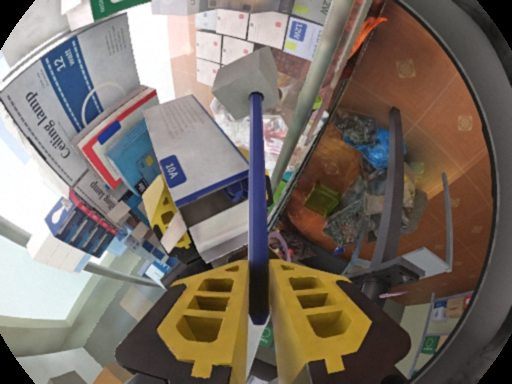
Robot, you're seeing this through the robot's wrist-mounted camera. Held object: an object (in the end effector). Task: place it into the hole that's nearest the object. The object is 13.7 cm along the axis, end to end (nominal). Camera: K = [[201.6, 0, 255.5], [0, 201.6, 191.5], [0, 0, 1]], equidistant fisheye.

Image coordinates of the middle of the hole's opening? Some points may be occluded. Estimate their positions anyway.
(256, 97)
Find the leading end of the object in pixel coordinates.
(255, 98)
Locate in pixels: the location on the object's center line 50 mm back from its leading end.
(256, 158)
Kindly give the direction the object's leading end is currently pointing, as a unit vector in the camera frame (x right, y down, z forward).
[-0.01, -0.94, 0.35]
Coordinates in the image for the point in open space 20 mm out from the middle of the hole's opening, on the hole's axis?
(255, 115)
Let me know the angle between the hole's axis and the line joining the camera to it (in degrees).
36.1 deg
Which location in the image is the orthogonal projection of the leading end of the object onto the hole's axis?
(256, 98)
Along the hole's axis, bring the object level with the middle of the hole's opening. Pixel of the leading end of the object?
(255, 97)
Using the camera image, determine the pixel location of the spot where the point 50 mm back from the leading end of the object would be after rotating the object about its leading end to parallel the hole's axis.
(255, 153)
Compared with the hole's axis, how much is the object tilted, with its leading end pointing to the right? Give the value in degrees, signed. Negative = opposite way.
-1.3
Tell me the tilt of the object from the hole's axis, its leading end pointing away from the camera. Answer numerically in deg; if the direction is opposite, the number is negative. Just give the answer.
-6.4
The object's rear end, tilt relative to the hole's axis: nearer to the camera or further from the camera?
further
